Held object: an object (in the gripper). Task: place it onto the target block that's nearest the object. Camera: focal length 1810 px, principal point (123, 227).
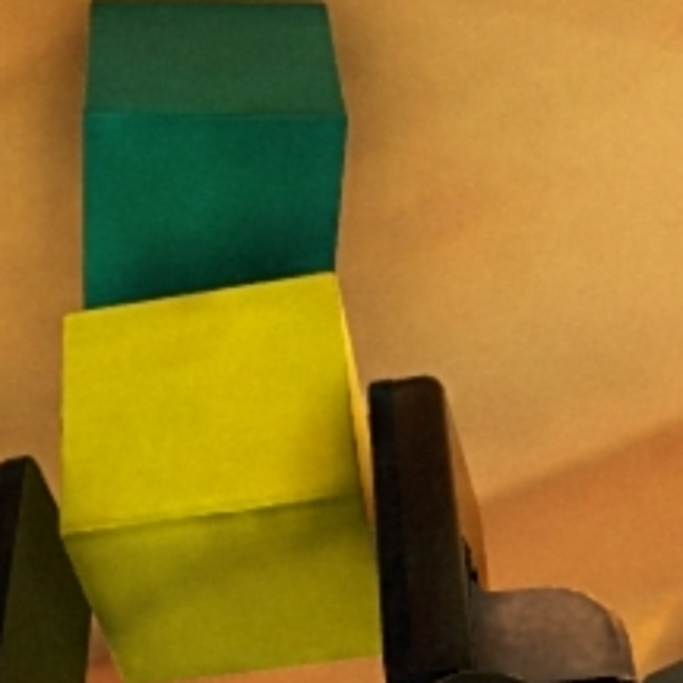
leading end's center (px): (222, 377)
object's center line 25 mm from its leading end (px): (233, 566)
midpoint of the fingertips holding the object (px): (213, 467)
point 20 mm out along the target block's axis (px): (216, 331)
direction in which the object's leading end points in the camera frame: [-0.01, -0.71, 0.71]
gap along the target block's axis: 13.1 mm
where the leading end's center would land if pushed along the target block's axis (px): (218, 308)

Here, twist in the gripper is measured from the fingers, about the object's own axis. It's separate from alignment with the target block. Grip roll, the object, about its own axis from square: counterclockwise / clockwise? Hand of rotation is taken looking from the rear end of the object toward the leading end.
clockwise

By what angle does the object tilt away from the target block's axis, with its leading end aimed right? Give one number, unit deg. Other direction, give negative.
0

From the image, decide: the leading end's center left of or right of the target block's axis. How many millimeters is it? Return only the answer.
right, 0.4 mm

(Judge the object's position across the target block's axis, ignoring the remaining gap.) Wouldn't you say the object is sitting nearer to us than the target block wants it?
No

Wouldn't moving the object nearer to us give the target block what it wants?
Yes

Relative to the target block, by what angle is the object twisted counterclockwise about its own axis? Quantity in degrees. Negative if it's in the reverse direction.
13

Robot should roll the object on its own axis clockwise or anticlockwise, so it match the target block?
clockwise

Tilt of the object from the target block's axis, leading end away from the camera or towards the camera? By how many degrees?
towards, 12 degrees

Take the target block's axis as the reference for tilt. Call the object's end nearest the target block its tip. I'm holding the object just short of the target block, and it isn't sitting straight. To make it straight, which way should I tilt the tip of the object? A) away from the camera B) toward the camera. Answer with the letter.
A
